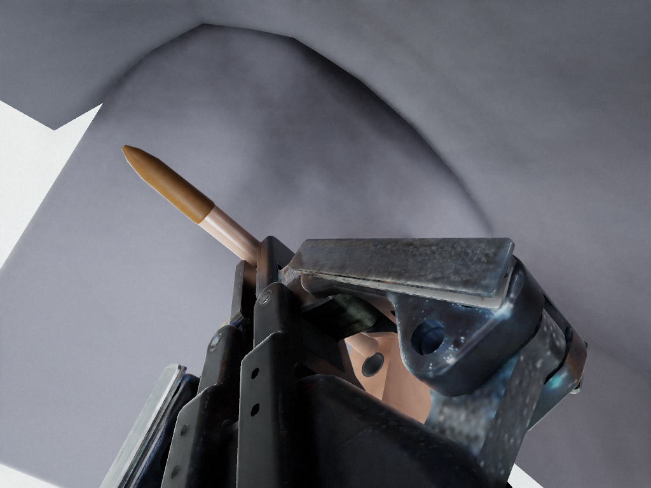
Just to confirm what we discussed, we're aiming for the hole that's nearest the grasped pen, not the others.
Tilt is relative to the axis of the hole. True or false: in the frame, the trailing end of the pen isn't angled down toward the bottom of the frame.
False
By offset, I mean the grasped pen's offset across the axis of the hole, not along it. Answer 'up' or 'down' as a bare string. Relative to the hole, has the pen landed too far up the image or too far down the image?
up
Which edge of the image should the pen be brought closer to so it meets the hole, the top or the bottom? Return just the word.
bottom
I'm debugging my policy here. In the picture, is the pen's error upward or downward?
Upward
